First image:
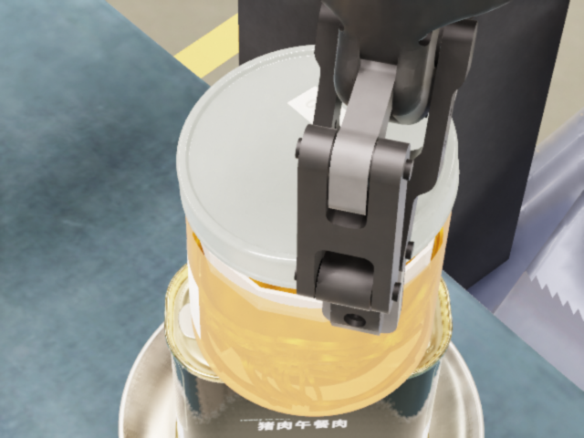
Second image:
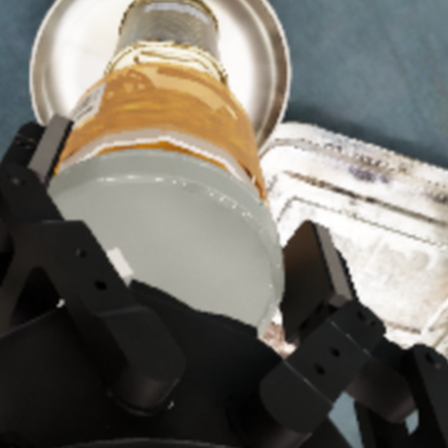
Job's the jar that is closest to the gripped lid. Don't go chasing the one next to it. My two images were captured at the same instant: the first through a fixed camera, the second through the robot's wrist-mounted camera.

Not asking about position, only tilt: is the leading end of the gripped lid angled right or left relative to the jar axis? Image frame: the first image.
right
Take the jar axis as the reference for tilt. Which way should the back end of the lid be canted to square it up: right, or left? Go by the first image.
It should be canted right.
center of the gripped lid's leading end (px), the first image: (318, 174)
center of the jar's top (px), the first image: (317, 198)
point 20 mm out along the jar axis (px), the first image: (320, 158)
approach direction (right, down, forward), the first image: [-0.02, 0.59, 0.81]
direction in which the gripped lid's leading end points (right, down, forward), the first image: [0.07, 0.59, 0.80]
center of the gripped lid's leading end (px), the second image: (147, 260)
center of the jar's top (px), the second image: (149, 239)
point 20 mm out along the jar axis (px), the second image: (147, 275)
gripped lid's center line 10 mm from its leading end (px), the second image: (145, 281)
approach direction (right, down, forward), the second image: [0.11, -0.55, 0.83]
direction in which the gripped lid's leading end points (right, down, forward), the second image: [0.14, -0.62, 0.77]
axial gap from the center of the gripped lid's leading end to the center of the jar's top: 11.8 mm
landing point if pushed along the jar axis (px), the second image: (148, 239)
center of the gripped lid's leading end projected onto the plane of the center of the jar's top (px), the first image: (317, 197)
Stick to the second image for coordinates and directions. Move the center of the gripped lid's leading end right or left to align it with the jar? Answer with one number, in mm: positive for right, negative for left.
0.4
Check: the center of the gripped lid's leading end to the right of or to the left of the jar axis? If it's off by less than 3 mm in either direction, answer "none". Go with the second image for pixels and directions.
none
